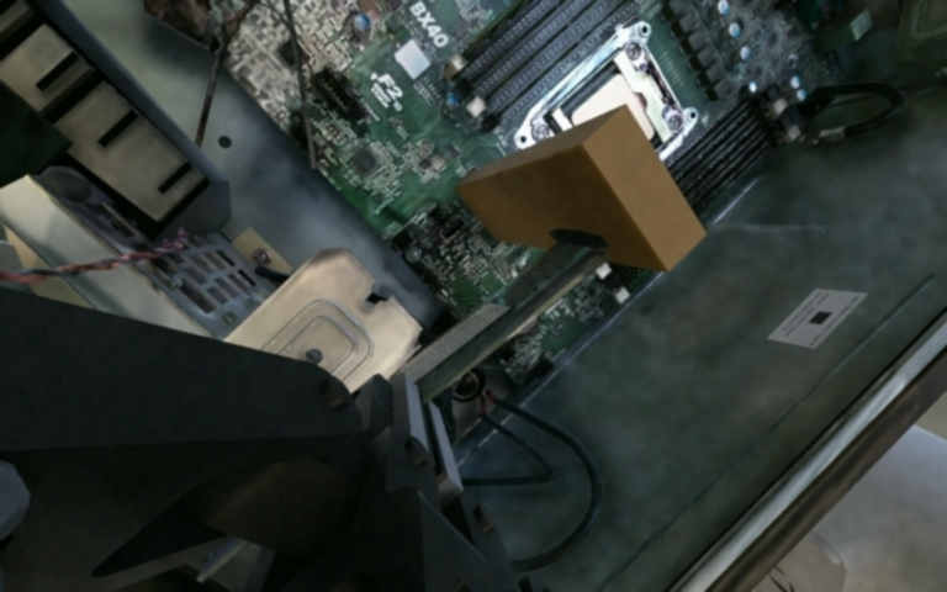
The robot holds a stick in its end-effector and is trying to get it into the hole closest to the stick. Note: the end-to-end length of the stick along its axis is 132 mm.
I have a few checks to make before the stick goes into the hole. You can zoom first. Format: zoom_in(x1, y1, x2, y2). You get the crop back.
zoom_in(300, 40, 720, 460)
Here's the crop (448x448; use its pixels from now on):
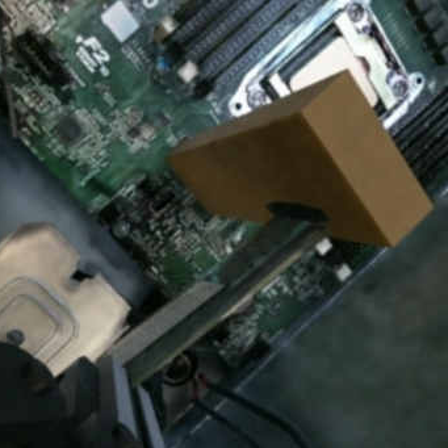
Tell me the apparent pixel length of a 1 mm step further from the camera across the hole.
1.1
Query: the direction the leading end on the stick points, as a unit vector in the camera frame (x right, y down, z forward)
[0.78, -0.62, -0.03]
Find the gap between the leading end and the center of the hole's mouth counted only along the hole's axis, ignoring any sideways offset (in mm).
6.6 mm
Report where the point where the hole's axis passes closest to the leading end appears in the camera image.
[278, 226]
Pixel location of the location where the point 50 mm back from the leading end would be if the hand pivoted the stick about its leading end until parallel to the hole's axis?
[162, 351]
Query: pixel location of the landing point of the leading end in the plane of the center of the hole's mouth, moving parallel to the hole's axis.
[319, 204]
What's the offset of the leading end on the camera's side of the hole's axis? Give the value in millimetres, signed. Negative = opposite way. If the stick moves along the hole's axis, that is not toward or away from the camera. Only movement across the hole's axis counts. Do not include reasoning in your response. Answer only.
19.3
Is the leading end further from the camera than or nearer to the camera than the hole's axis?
nearer
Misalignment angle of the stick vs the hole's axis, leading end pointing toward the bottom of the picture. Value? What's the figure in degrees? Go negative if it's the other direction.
5
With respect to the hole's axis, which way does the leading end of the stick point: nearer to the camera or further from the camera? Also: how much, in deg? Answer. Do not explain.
nearer, 4°
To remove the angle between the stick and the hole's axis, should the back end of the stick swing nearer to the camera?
yes
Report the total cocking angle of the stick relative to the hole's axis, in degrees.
6°
